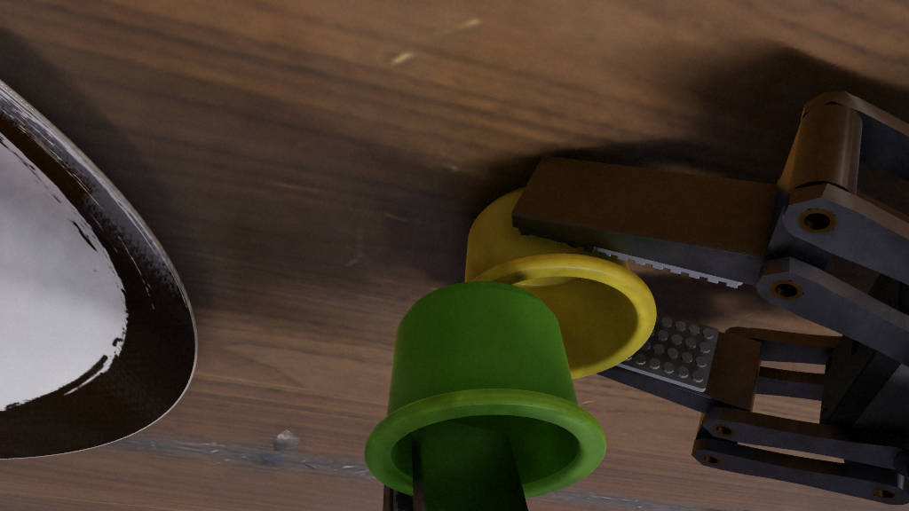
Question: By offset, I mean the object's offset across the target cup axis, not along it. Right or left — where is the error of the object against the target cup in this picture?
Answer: Left

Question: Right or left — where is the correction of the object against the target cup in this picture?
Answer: Right

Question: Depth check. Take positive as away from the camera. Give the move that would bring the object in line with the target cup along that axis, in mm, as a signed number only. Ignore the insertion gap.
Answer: +13

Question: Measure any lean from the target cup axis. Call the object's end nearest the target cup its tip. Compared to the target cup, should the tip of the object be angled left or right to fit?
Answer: Right.
